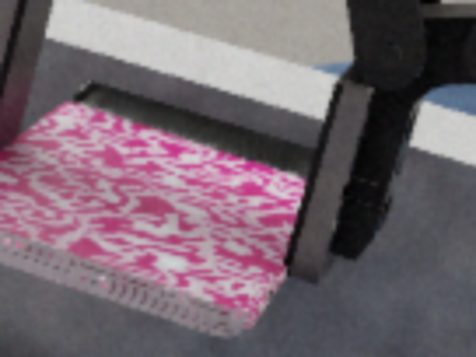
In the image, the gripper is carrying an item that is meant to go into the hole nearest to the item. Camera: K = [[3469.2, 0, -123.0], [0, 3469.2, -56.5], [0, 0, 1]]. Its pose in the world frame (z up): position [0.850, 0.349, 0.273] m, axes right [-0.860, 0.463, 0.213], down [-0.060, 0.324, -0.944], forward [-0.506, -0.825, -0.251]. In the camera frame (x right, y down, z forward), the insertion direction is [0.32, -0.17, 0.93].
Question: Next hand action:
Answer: It's lined up and straight, so guide it straight in.
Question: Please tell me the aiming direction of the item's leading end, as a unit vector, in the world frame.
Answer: [-0.73, -0.68, -0.01]
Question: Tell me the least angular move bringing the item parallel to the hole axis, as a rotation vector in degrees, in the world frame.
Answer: [0, 0, -1]
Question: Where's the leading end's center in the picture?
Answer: (199, 155)
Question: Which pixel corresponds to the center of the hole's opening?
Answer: (221, 134)
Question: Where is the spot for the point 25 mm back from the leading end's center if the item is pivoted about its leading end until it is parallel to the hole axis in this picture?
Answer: (168, 186)
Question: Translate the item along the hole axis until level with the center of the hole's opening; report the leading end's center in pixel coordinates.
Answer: (223, 132)
